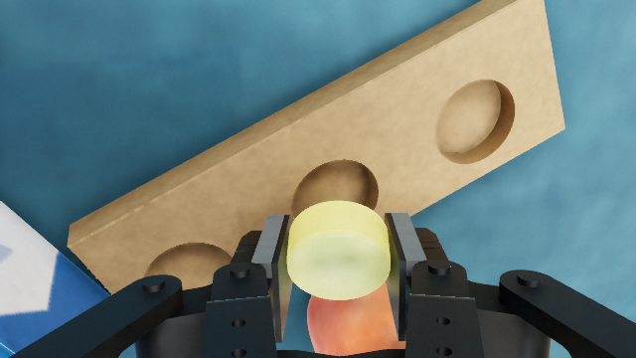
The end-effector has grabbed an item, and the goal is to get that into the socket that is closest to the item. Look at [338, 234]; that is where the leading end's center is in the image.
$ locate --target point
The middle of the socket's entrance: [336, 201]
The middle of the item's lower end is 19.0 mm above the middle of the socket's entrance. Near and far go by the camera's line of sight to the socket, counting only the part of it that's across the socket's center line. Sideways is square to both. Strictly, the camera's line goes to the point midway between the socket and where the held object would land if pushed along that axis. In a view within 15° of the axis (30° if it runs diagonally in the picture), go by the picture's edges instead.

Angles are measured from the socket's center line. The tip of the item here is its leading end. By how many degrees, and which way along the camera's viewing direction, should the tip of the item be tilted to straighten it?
2° away from the camera
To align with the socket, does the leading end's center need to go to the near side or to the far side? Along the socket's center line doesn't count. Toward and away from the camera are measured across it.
Far side
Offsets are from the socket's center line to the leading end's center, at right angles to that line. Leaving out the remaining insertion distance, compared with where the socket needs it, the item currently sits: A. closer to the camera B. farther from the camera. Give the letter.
A
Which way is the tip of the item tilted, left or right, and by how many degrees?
Right, 23 degrees
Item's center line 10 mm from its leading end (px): [338, 259]
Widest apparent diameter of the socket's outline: 92 px
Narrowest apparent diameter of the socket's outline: 74 px
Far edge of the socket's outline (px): [355, 231]
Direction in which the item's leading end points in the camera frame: [0.03, -0.65, 0.76]
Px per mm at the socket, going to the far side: 2.5
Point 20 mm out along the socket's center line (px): [358, 233]
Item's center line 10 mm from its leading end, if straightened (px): [350, 253]
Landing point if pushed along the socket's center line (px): [319, 203]
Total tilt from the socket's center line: 23°
